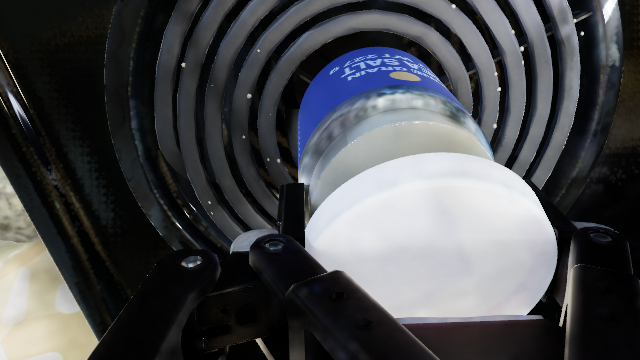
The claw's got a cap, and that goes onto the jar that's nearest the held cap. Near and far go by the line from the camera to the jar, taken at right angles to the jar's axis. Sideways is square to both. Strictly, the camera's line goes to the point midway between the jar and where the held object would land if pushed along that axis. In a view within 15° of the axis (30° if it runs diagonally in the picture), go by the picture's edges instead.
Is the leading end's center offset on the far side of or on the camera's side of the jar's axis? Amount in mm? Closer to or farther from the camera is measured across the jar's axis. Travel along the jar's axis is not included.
Far side, 3 mm

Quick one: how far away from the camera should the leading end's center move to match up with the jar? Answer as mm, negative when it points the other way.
-3

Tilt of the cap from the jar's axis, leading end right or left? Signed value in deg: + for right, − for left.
4

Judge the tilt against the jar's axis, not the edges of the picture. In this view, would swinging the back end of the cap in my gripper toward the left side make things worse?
Yes

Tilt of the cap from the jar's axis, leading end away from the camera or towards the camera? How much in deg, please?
Towards, 10°

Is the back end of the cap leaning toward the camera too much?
No
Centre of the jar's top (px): (406, 213)
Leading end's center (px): (420, 252)
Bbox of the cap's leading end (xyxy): [300, 151, 542, 329]
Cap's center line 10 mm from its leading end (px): (427, 279)
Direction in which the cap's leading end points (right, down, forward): [-0.04, -0.59, 0.81]
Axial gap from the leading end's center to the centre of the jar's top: 17 mm
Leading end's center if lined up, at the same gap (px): (418, 243)
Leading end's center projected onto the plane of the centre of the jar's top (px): (407, 221)
